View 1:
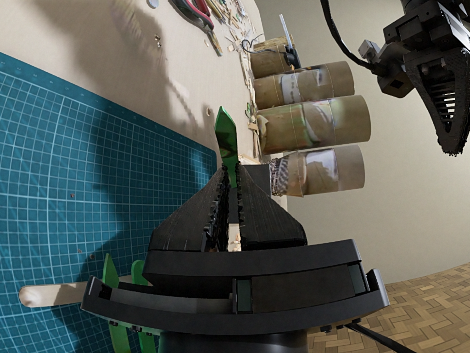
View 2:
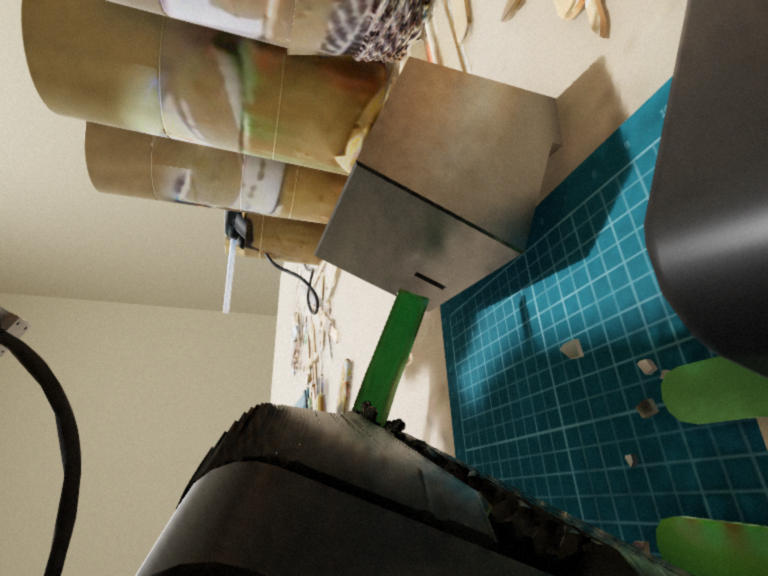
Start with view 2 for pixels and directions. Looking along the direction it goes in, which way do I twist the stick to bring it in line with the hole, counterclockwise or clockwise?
Twist it 11° clockwise.
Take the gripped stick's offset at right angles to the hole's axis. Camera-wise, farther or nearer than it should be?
Nearer
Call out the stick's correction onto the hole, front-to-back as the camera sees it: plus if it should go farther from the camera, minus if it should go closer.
+2.2 mm
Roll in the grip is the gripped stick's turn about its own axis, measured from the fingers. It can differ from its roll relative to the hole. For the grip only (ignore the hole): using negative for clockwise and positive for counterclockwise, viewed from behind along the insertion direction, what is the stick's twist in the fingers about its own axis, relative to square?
9°
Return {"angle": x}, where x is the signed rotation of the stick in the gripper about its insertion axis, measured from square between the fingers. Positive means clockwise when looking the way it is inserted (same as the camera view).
{"angle": -9}
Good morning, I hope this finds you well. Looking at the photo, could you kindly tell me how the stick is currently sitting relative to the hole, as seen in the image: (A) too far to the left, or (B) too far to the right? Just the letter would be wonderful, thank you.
A
